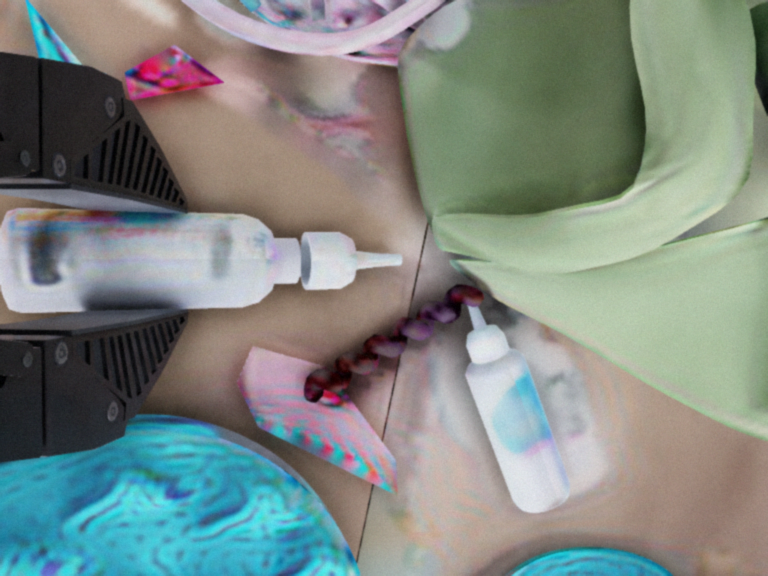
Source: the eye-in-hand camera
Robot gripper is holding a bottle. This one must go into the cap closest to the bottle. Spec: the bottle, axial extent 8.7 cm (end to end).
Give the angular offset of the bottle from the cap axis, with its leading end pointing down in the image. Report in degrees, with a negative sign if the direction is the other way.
1

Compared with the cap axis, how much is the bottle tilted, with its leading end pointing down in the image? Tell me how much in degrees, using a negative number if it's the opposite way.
1

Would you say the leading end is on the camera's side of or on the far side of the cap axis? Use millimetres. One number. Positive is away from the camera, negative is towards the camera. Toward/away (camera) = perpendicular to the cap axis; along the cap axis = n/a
2
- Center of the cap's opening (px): (305, 260)
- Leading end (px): (295, 260)
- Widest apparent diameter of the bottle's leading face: 45 px
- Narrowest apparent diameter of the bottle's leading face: 11 px
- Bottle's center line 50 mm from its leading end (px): (139, 260)
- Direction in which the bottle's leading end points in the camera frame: [0.93, -0.02, 0.37]
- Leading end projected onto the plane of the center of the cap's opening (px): (304, 260)
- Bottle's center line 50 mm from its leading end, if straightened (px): (139, 262)
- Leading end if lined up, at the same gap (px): (296, 261)
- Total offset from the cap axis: 2 mm
